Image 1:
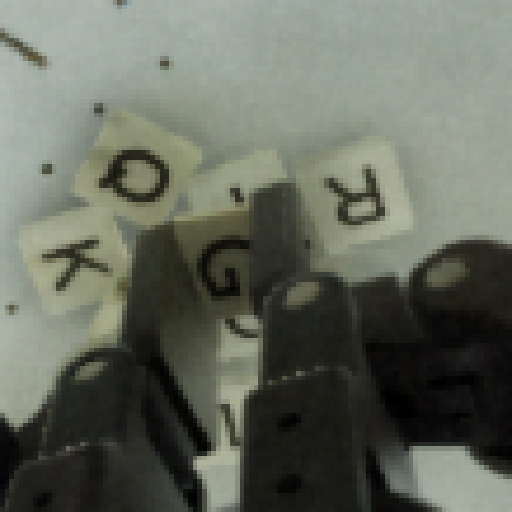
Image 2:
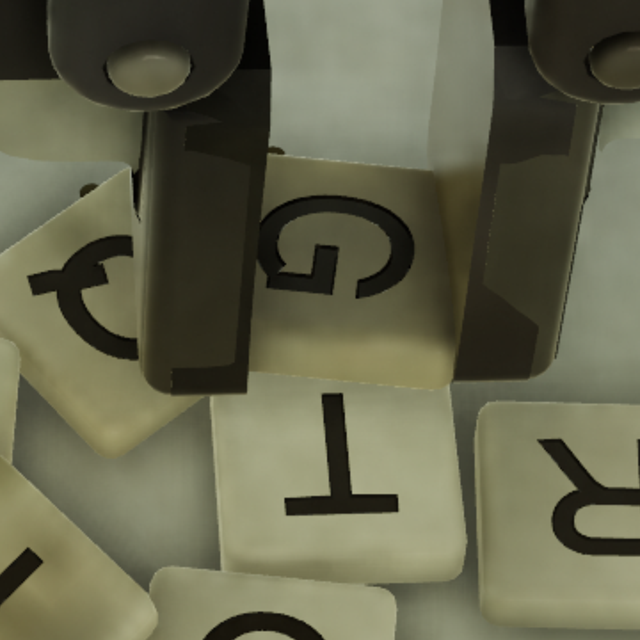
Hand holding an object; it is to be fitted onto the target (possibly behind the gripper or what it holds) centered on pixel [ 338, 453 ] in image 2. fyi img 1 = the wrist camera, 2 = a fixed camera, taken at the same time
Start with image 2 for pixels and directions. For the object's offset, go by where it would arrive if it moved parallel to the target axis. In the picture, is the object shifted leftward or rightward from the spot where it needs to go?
It's shifted leftward.
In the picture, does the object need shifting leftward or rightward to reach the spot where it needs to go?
It needs shifting rightward.
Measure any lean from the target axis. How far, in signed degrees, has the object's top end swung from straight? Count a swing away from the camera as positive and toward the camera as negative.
+7.6°
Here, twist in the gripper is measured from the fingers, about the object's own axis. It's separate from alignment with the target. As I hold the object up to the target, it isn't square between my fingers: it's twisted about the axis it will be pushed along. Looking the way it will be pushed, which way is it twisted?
Clockwise
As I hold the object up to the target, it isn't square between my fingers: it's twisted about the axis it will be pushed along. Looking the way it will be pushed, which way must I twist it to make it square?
Counterclockwise
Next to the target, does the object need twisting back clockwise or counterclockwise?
counterclockwise
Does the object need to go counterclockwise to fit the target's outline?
Yes
